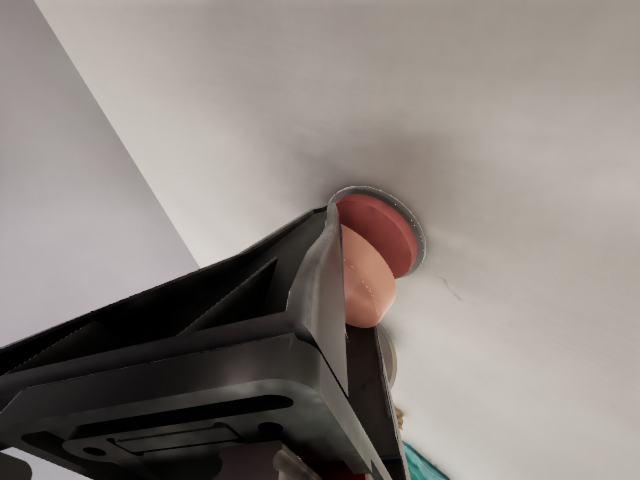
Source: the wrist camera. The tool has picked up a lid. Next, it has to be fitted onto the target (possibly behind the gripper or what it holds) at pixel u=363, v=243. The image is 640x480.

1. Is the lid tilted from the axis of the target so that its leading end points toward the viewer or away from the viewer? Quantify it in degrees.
Toward, 1°
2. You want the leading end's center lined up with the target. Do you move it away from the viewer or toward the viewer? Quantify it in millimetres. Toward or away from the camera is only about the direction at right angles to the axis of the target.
Toward, 7.2 mm
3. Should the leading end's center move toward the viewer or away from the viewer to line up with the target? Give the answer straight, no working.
Toward
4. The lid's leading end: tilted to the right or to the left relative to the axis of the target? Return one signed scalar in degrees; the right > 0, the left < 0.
1
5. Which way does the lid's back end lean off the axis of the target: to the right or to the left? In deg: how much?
Left, 1°
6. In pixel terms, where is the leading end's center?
(343, 266)
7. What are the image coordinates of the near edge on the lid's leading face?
(366, 240)
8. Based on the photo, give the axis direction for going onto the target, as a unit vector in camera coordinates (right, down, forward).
[0.61, -0.60, 0.52]
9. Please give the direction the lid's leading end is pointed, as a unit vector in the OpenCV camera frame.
[0.62, -0.60, 0.51]
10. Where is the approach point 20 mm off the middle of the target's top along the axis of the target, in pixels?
(340, 270)
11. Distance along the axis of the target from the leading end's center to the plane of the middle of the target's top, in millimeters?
13.2 mm
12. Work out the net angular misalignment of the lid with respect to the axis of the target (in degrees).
1°
